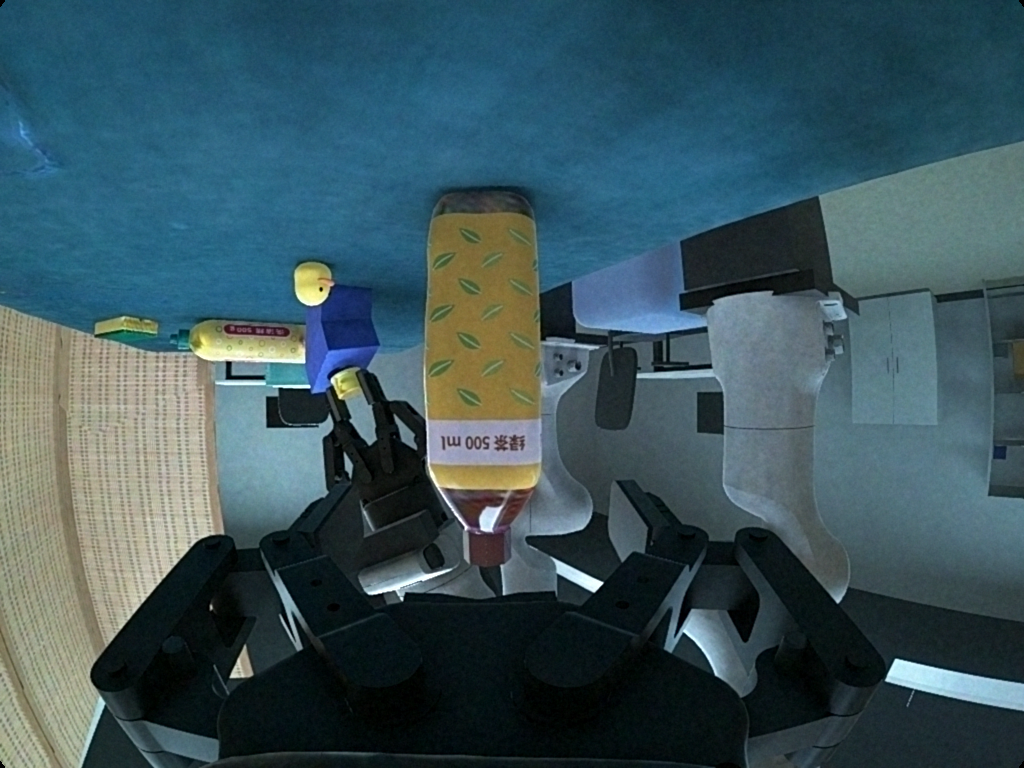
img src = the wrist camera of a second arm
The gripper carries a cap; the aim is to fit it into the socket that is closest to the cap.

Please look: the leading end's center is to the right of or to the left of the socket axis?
Right

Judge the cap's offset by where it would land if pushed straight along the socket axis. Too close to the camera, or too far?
Too close.

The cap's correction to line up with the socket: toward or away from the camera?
Away

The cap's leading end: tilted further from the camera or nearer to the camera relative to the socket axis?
Nearer

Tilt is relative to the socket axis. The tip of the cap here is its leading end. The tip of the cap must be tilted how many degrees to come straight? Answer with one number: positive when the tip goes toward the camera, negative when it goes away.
-8°

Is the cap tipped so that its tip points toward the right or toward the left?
Its tip points toward the left.

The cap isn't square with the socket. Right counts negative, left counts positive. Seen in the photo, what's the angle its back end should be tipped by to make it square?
5°
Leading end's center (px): (345, 374)
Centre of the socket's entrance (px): (342, 373)
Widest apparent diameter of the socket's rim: 32 px
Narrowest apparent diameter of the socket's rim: 14 px
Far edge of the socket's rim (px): (344, 379)
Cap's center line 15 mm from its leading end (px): (350, 387)
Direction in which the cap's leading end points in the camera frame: [-0.43, -0.89, 0.12]
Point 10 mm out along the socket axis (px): (344, 381)
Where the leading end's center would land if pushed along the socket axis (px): (343, 366)
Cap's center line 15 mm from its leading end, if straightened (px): (349, 386)
